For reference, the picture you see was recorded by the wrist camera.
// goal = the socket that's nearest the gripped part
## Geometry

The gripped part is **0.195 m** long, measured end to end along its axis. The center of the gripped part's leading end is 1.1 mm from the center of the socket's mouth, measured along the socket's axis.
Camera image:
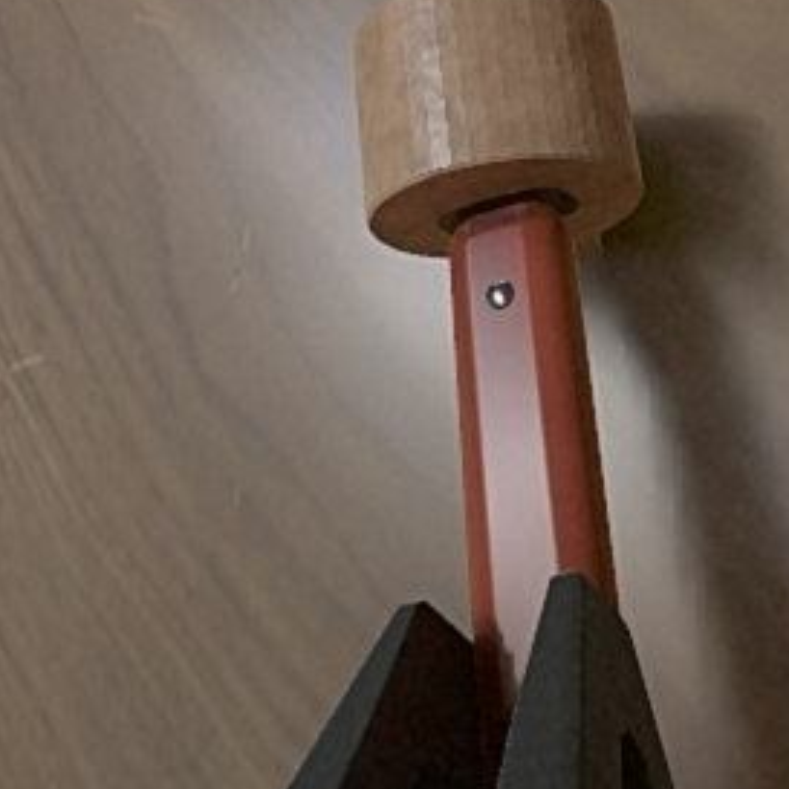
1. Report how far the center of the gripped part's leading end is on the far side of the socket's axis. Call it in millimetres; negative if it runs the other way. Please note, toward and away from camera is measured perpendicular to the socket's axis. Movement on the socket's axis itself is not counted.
-2.3

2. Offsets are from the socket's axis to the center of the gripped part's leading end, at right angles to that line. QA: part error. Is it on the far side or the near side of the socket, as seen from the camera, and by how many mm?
Near side, 2.3 mm

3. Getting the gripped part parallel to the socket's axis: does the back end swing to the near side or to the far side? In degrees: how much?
Far side, 6°

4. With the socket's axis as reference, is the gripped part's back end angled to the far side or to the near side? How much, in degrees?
Near side, 6°

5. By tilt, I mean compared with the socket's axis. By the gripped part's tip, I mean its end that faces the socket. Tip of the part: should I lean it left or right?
Left.

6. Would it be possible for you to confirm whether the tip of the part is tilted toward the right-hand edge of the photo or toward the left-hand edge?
It is tilted toward the right-hand edge.

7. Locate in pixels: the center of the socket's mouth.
(507, 214)

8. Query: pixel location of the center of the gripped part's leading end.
(508, 215)

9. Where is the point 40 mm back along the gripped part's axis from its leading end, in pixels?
(536, 503)

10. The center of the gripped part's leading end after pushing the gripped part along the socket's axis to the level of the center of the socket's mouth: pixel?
(507, 208)

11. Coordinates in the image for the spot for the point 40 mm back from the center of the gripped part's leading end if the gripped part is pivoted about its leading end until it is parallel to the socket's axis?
(547, 506)
